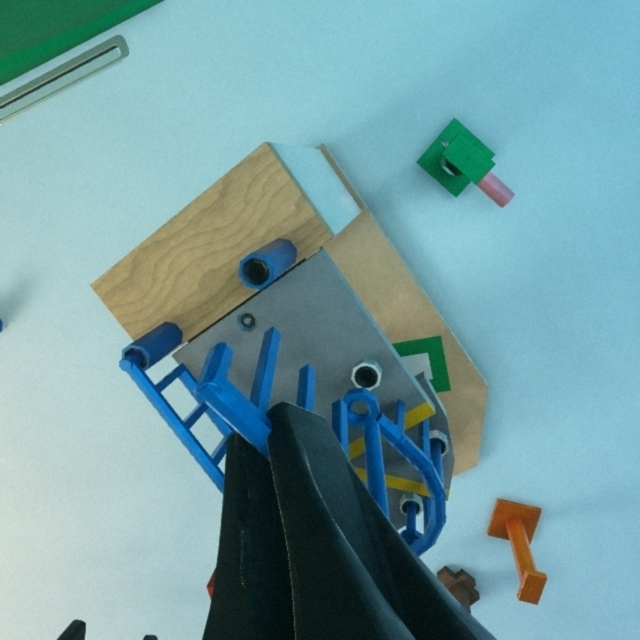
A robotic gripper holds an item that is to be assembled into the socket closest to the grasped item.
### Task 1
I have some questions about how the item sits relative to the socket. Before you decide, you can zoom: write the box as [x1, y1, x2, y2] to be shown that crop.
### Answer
[300, 330, 470, 500]
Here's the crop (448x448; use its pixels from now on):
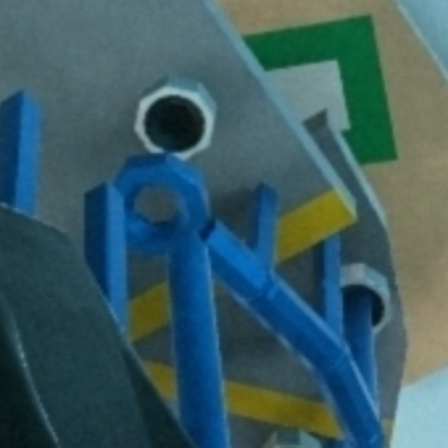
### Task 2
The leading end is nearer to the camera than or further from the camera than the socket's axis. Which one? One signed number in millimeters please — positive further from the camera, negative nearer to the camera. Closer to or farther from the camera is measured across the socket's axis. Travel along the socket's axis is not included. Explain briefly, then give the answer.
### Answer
Leading end at [185, 234], socket at [154, 211]
Gap along the axis ≈ 19.4 mm
Pushed straight in, it lands at [195, 176]
Its miss has a component of 42.0 px nearer to the camera
Scale that way ≈ 5.69 px/mm
Offset = 42.0 / 5.69 = 7.4 mm
So: -7.4
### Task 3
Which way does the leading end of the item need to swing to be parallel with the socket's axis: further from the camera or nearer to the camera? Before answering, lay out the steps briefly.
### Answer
Leading end at [185, 234]
30 mm back along its center line: [199, 394]
If it were straight, that would be at [166, 348]
The difference has a component of 42.0 px further from the camera
At about 6.95 px/mm, that's 42.0 / 6.95 = 6.0 mm
Its rear end leans asin(6.0 / 30) = 12° that way, so its leading end points nearer to the camera
So: Further
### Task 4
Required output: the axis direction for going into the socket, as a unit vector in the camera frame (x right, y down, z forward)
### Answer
[0.17, -0.29, 0.94]
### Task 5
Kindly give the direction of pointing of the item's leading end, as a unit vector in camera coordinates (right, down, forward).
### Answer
[0.02, -0.50, 0.87]
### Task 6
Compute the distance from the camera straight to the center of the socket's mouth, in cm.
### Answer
22.1 cm
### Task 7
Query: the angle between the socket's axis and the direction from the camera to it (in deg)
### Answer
27 degrees
